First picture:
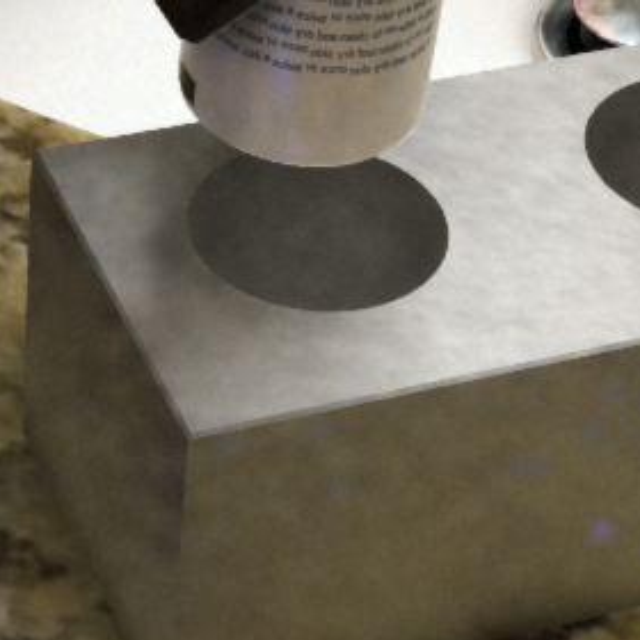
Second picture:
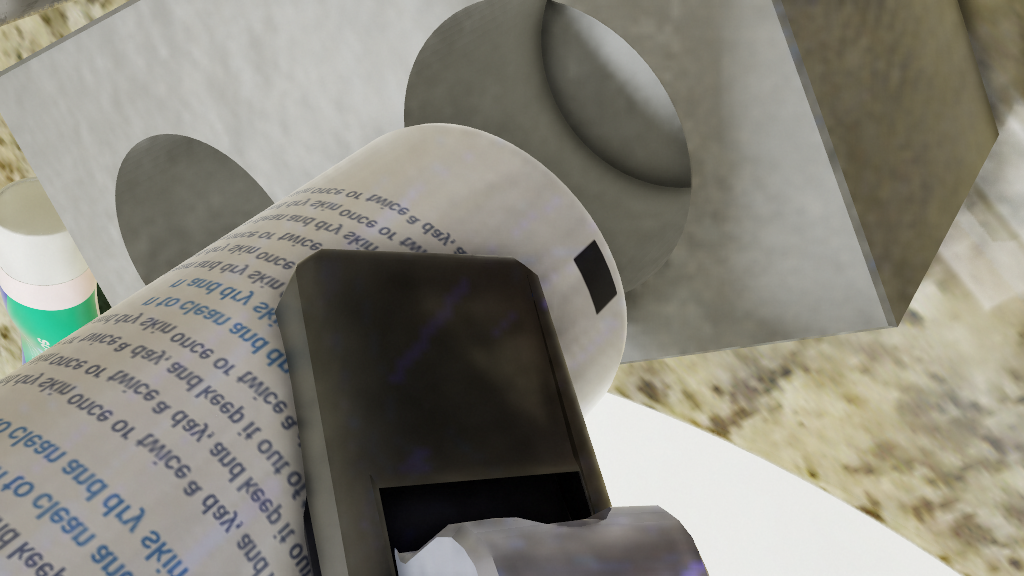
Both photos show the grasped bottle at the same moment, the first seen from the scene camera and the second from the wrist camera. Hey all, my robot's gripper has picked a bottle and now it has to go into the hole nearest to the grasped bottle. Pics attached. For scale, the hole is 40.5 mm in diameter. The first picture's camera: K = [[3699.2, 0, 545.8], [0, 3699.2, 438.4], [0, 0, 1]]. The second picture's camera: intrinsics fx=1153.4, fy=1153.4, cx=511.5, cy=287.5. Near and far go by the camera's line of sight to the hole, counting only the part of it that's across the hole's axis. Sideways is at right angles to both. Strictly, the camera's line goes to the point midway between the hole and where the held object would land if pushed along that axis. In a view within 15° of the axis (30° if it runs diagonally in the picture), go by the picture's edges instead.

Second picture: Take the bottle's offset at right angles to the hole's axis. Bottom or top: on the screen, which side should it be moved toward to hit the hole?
top

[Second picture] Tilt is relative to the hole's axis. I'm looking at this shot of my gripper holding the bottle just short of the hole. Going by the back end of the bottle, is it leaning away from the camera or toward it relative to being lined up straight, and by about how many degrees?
Away from the camera, 3.2°

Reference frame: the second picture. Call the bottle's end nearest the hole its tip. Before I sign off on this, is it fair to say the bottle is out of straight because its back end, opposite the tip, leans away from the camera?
Yes

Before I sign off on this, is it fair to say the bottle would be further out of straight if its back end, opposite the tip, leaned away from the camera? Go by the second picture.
Yes
